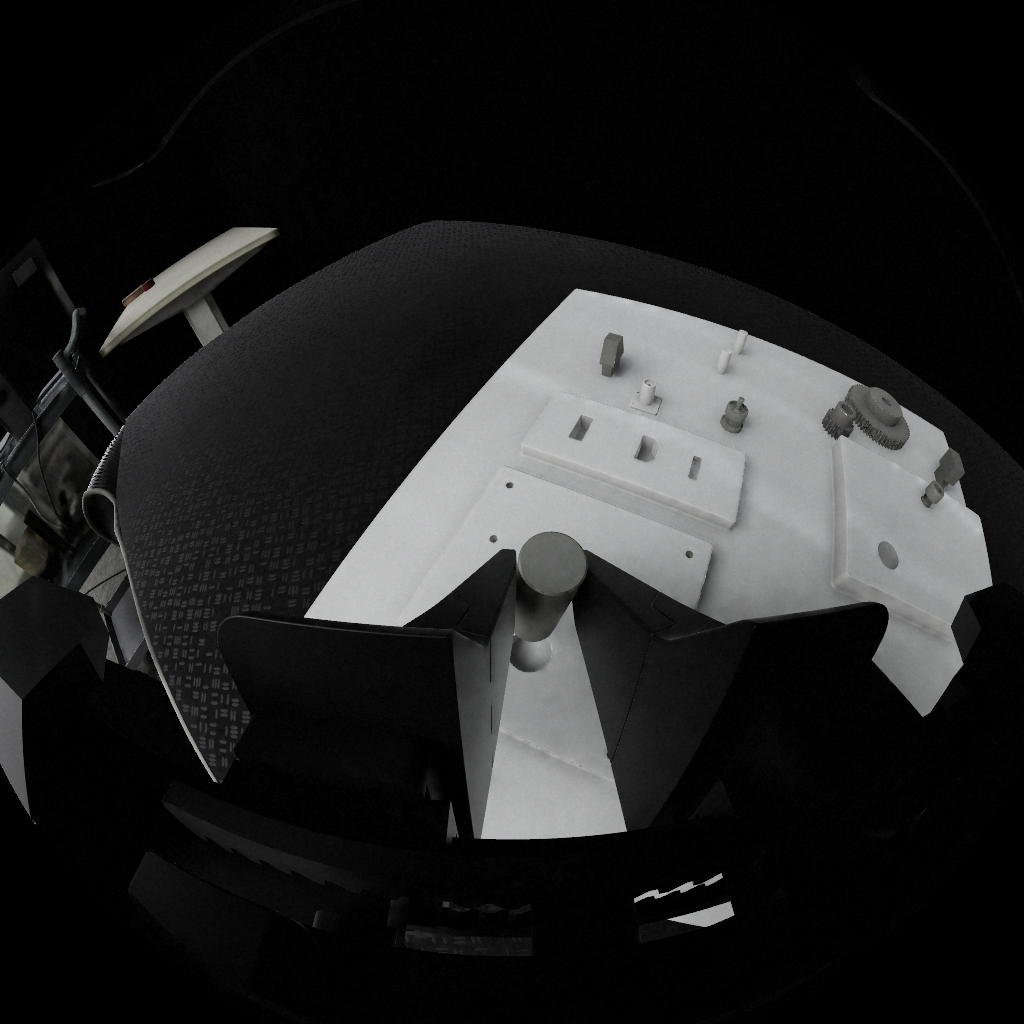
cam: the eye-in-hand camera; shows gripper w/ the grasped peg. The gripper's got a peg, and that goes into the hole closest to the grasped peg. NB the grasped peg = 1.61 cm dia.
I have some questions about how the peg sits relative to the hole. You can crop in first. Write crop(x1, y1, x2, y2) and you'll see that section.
crop(410, 490, 610, 690)
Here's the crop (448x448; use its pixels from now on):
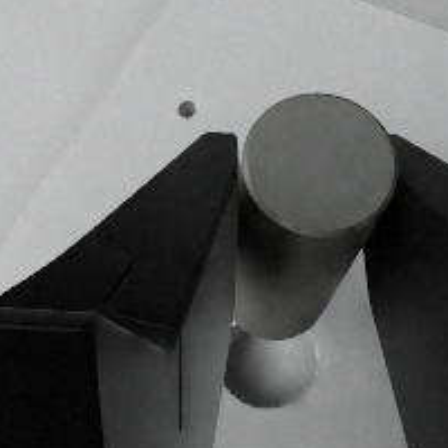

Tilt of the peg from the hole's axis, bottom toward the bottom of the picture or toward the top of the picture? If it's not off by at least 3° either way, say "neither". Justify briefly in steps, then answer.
Bottom at (274, 290)
30 mm back along its center line: (298, 225)
If it were straight, that would be at (264, 215)
The difference has a component of 10.1 px toward the bottom of the picture
At about 7.56 px/mm, that's 10.1 / 7.56 = 1.3 mm
Its upper end leans asin(1.3 / 30) = 2° that way, so its bottom points toward the top of the picture
Final answer: neither

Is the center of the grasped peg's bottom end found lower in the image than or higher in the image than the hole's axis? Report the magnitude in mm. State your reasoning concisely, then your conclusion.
Bottom at (274, 290), hole at (268, 359)
Gap along the axis ≈ 21.1 mm
Pushed straight in, it lands at (279, 326)
Its miss has a component of 32.8 px toward the top of the picture
Scale that way ≈ 5.49 px/mm
Offset = 32.8 / 5.49 = 6.0 mm
Final answer: 6.0 mm higher

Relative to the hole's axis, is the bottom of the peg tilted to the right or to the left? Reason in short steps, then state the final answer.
Bottom at (274, 290)
30 mm back along its center line: (298, 225)
If it were straight, that would be at (264, 215)
The difference has a component of 33.4 px to the right
At about 8.22 px/mm, that's 33.4 / 8.22 = 4.1 mm
Its upper end leans asin(4.1 / 30) = 8° that way, so its bottom points to the left
Final answer: Left

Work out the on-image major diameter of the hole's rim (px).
100

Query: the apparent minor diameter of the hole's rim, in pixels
95

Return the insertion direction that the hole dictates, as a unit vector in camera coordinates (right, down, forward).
[0.09, 0.55, 0.83]

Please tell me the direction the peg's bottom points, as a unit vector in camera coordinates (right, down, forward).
[-0.05, 0.51, 0.86]

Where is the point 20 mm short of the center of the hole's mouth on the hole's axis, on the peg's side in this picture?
(262, 329)

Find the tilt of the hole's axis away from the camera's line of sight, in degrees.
14

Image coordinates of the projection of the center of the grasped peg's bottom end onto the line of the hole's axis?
(261, 327)
